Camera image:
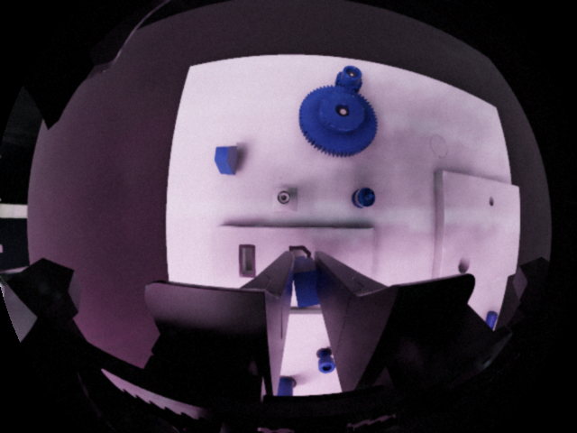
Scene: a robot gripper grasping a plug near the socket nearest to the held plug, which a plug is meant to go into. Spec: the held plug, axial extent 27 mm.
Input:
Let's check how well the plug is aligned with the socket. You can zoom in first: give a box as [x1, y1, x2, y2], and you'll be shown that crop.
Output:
[250, 220, 350, 320]
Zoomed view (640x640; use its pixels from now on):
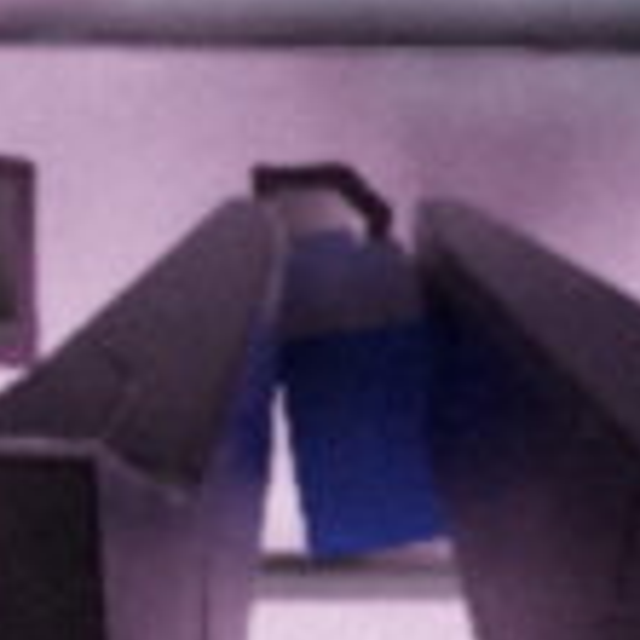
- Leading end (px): (340, 307)
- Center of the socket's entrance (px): (319, 271)
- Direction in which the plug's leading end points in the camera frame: [-0.01, -0.18, 0.98]
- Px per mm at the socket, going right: 9.1
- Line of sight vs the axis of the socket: 13°

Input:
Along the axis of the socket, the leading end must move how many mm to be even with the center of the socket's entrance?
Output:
Hard to tell when looking along the axis: about 3 to 18 mm. A look from the side would settle it.
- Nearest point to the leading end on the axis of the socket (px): (323, 306)
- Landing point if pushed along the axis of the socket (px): (333, 272)
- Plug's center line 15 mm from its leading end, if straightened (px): (347, 349)

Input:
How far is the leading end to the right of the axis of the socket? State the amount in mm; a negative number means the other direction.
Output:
1.6

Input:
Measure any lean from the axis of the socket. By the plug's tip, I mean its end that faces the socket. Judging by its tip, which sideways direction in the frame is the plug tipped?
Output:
Left

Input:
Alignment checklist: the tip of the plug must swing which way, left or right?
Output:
right

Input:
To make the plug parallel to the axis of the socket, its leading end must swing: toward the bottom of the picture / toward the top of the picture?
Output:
Down

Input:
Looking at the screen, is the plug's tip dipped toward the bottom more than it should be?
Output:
No
